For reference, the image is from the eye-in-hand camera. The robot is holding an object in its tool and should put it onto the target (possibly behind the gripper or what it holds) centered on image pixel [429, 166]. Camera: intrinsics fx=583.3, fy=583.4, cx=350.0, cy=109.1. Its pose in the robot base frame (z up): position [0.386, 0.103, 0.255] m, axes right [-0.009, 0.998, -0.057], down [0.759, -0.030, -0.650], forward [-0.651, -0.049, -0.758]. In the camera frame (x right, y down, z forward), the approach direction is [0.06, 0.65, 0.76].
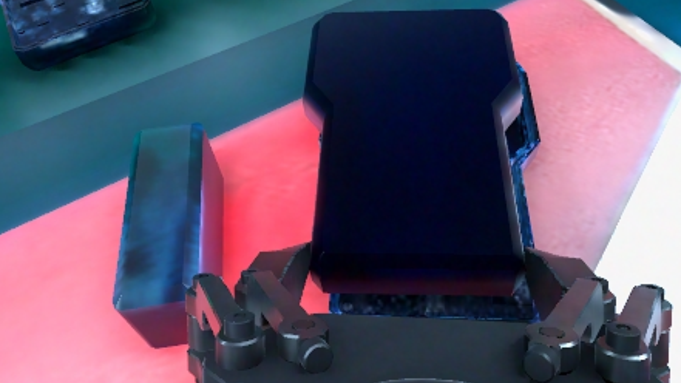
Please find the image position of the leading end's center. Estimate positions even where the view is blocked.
(411,144)
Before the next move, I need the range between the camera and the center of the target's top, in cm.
27.2 cm
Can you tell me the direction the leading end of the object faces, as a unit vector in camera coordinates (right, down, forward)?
[0.07, 0.65, 0.76]
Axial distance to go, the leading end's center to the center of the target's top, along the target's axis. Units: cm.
0.6 cm
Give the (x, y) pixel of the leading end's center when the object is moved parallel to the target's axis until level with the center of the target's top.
(411,152)
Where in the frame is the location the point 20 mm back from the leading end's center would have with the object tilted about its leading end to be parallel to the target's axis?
(412,116)
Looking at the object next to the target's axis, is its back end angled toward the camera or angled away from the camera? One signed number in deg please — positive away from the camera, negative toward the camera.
0
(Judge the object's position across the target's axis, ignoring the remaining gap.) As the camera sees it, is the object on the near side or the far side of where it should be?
the far side
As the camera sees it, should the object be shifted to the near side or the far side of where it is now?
the near side
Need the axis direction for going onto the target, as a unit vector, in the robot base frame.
[0.00, 0.00, -1.00]
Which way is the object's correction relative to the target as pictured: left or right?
Right
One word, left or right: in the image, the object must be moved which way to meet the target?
right
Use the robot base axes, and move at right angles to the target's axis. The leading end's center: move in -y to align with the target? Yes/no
No
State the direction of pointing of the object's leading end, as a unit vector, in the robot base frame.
[0.00, 0.01, -1.00]
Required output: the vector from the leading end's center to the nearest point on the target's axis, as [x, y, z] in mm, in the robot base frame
[8.3, 8.0, 0.0]
